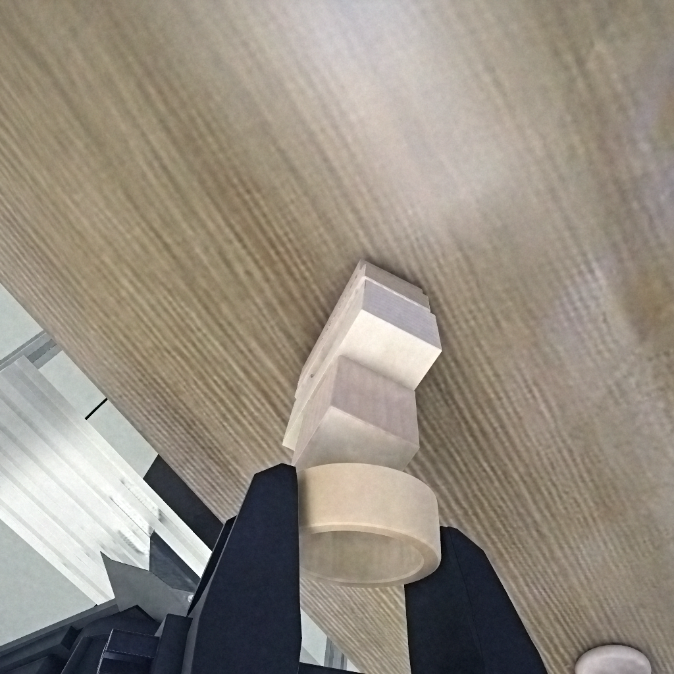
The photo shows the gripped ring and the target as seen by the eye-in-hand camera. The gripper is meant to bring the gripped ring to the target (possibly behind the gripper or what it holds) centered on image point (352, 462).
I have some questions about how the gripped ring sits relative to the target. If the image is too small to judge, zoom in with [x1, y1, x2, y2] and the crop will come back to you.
[190, 310, 490, 610]
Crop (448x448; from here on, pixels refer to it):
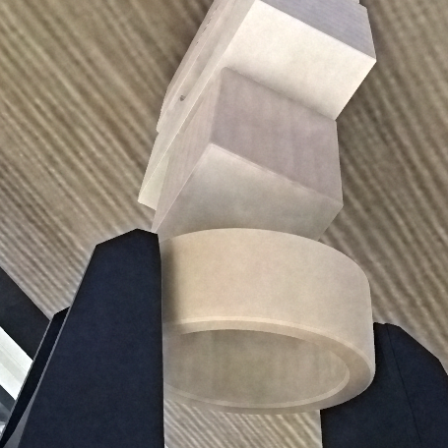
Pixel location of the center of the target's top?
(242, 227)
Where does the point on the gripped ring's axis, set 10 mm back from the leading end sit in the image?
(246, 344)
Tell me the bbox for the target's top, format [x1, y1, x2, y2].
[144, 140, 347, 305]
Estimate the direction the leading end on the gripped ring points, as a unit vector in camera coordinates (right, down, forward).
[0.07, -0.72, 0.69]
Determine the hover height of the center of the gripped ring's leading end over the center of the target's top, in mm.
15.7
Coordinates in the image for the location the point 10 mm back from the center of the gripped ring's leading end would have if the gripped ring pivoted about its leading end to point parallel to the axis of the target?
(245, 332)
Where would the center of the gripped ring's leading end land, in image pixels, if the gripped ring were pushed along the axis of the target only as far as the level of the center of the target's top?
(253, 228)
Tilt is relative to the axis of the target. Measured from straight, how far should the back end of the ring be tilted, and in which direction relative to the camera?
20°, toward the camera
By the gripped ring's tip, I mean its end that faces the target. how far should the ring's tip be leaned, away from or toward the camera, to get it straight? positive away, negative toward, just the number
+20°
